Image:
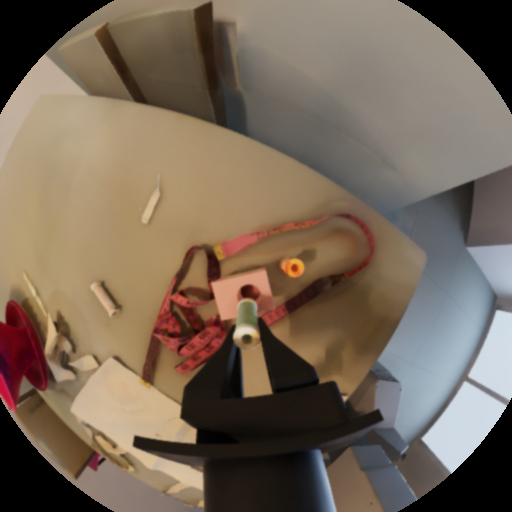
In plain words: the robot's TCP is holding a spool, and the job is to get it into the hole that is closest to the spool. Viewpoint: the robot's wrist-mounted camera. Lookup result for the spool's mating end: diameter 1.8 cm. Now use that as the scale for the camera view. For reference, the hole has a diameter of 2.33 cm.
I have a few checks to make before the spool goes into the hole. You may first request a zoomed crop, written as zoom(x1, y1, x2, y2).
zoom(200, 250, 300, 350)
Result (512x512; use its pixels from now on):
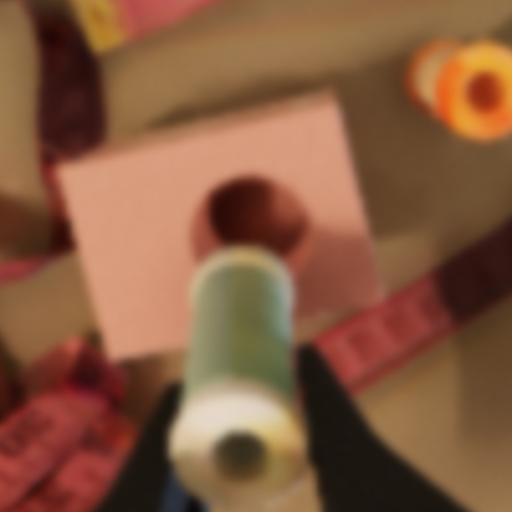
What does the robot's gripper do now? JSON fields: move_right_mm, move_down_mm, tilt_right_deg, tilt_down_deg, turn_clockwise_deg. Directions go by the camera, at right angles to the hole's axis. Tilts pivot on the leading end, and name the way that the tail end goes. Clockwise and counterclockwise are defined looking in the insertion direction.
{"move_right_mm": 0.9, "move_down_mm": -7.5, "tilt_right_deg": -3, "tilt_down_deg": -9, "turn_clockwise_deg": 0}
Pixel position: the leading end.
[242, 290]
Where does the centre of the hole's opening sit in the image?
[251, 236]
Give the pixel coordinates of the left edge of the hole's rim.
[189, 236]
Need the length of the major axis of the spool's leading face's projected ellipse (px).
101
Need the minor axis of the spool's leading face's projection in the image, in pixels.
92
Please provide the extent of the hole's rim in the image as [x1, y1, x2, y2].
[190, 176, 312, 296]
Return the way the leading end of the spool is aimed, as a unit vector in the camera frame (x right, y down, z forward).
[-0.03, -0.14, 0.99]
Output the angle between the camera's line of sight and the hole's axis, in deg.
11
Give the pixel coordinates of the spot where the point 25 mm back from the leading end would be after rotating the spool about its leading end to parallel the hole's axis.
[231, 328]
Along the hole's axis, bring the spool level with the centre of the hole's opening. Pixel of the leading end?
[246, 275]
